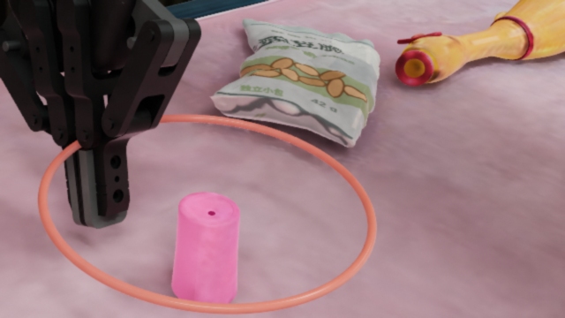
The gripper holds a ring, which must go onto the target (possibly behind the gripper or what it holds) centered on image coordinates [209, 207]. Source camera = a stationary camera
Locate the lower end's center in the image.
(211, 202)
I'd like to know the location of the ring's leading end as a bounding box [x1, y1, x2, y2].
[38, 119, 375, 316]
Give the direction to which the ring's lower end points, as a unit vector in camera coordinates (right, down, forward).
[-0.15, 0.84, 0.51]
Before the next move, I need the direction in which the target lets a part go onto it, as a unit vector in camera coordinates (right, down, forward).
[-0.17, 0.86, 0.48]
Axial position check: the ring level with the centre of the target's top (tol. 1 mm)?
No
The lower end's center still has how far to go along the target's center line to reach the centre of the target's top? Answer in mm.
8 mm
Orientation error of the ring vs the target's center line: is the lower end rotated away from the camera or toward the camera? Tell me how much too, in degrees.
Away, 3°
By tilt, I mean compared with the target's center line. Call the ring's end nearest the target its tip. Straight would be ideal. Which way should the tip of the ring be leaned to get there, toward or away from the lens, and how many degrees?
Toward the lens, 3°
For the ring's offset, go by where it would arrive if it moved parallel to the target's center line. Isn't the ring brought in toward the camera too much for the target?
Yes
